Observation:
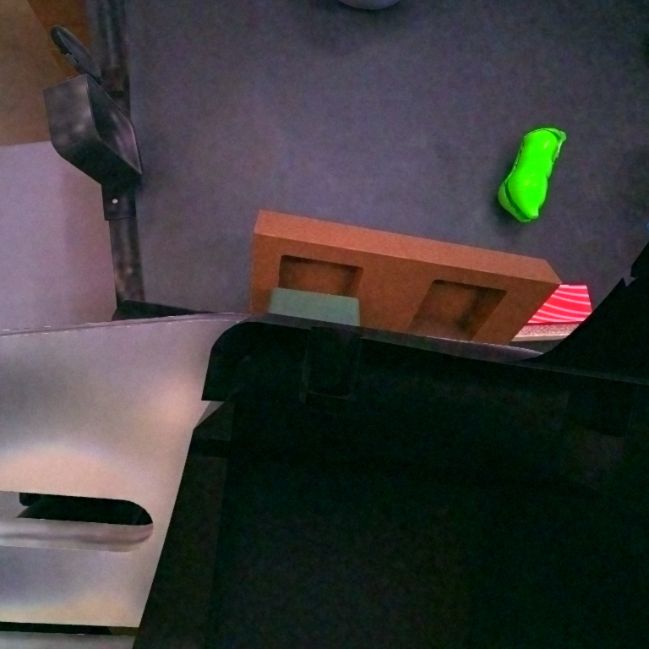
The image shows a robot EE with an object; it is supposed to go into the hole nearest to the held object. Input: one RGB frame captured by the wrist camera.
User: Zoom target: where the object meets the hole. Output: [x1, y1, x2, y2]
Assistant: [240, 200, 420, 380]
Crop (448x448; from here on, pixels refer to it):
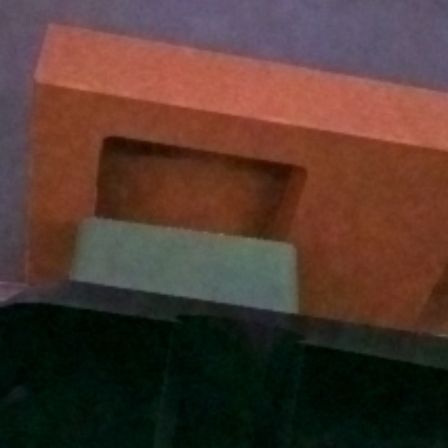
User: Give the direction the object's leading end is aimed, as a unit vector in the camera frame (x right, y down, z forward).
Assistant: [0.04, -0.79, 0.62]
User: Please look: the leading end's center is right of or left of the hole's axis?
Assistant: left
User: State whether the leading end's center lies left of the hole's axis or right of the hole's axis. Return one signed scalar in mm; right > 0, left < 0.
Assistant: -2
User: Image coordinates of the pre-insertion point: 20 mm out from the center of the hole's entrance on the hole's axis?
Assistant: [187, 303]
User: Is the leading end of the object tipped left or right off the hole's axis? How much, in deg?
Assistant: right, 1 degree
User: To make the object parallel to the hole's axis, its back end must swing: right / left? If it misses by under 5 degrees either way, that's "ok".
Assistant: ok
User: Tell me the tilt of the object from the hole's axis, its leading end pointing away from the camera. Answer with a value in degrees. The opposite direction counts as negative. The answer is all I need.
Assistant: -6
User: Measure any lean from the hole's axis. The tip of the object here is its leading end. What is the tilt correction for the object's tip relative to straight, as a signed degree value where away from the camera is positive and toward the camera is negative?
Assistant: +6°
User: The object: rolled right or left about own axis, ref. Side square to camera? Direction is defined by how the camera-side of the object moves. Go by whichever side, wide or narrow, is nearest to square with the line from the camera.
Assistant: right
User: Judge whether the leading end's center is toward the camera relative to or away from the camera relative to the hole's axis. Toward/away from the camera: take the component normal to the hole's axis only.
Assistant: away
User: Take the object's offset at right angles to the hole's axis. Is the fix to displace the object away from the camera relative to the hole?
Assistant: No
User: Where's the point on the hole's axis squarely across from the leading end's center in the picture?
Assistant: [187, 290]
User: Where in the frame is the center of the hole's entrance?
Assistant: [190, 230]
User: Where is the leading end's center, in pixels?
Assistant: [177, 297]
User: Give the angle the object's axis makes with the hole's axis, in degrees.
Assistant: 6 degrees
